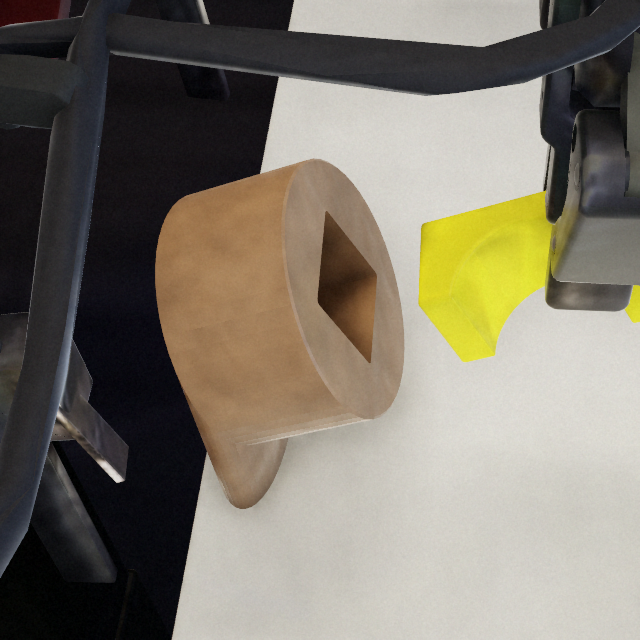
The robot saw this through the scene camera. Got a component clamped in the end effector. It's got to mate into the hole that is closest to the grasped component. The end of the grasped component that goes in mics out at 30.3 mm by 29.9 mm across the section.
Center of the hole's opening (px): (348, 287)
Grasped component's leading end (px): (440, 293)
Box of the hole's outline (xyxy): [317, 208, 377, 366]
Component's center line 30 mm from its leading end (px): (540, 267)
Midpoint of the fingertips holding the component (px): (581, 250)
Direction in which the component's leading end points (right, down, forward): [-0.88, 0.23, 0.42]
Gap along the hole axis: 23.3 mm
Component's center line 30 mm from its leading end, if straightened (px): (541, 269)
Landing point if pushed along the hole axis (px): (366, 312)
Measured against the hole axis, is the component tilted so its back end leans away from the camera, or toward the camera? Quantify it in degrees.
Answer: 0°
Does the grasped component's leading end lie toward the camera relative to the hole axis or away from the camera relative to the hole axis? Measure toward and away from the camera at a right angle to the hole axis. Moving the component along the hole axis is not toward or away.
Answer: Away
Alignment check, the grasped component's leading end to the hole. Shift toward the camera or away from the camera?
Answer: Toward
